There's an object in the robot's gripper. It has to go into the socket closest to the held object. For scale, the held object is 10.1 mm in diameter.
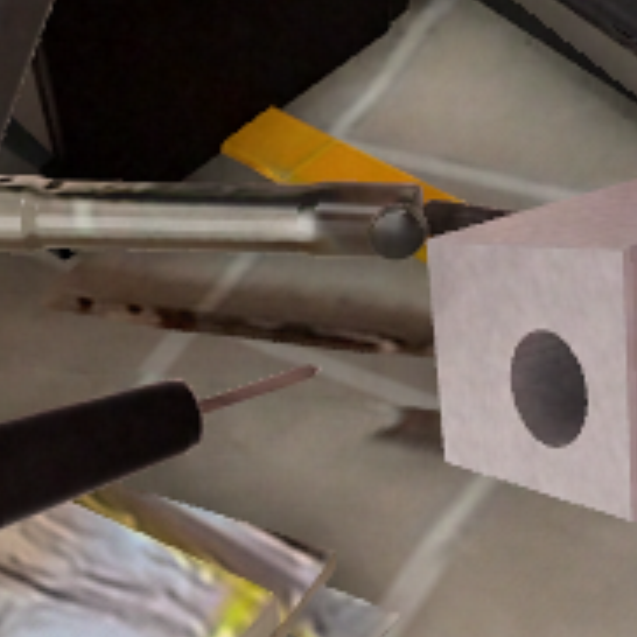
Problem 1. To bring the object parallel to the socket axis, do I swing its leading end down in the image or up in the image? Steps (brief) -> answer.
Leading end at (323, 366)
20 mm back along its center line: (123, 434)
If it were straight, that would be at (124, 424)
The difference has a component of 9.1 px down in the image
At about 10.43 px/mm, that's 9.1 / 10.43 = 0.9 mm
Its back end leans asin(0.9 / 20) = 3° that way, so its leading end points up in the image
Answer: down
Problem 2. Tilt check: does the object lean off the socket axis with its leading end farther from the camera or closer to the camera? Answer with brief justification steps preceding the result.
If it were straight, the object would be seen about 65° from end-on
It's seen about 69° from end-on
Its back end leans 69 - 65 = 4° farther from the camera, so its leading end points closer to the camera
Answer: closer
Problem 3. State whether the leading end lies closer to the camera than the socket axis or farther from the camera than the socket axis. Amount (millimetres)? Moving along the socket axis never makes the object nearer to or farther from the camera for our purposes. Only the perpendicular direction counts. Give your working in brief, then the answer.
Leading end at (323, 366), socket at (547, 389)
Gap along the axis ≈ 17.9 mm
Pushed straight in, it lands at (501, 315)
Its miss has a component of 28.3 px farther from the camera
Scale that way ≈ 6.41 px/mm
Offset = 28.3 / 6.41 = 4.4 mm
Answer: farther, 4.4 mm
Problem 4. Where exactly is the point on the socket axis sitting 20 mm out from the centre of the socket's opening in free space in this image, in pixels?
(343, 448)
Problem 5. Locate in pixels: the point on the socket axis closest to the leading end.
(364, 442)
